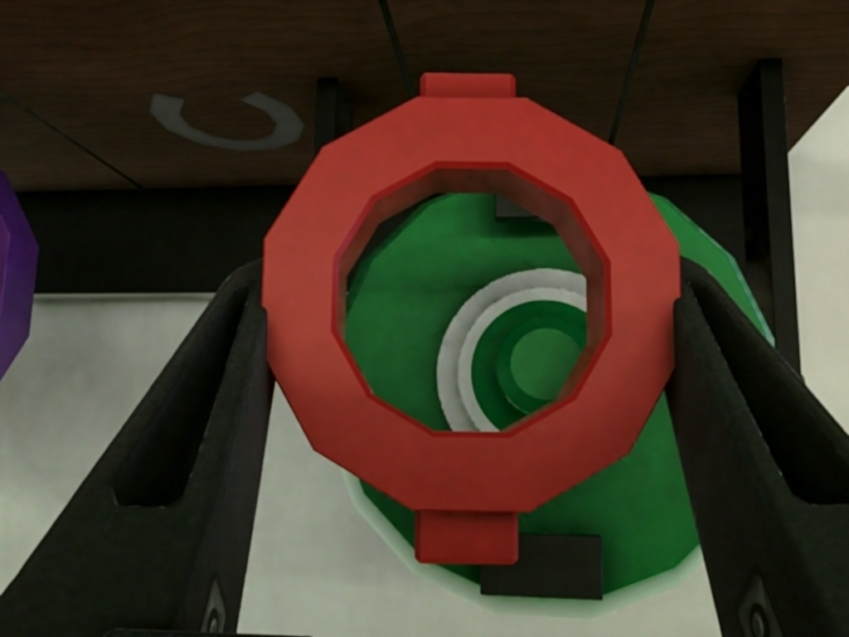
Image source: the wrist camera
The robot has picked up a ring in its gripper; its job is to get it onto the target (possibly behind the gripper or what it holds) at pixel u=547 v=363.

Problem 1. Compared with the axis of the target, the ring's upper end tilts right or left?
Right

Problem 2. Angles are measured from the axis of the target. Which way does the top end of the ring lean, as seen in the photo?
Right

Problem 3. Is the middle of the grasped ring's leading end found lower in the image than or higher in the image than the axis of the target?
Higher

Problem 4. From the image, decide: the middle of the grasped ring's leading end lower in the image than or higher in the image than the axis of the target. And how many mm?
Higher, 6.2 mm

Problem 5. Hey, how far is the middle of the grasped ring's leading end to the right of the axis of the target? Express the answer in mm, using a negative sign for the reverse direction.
-13.8

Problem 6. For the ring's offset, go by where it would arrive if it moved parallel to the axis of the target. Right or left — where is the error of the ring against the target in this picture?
Left
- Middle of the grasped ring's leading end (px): (465, 310)
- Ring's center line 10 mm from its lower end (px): (470, 300)
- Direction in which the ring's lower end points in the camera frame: [-0.01, 0.14, 0.99]
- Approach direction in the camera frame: [0.13, 0.17, 0.98]
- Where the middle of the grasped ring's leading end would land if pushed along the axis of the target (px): (475, 333)
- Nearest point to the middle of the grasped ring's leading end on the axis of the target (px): (551, 346)
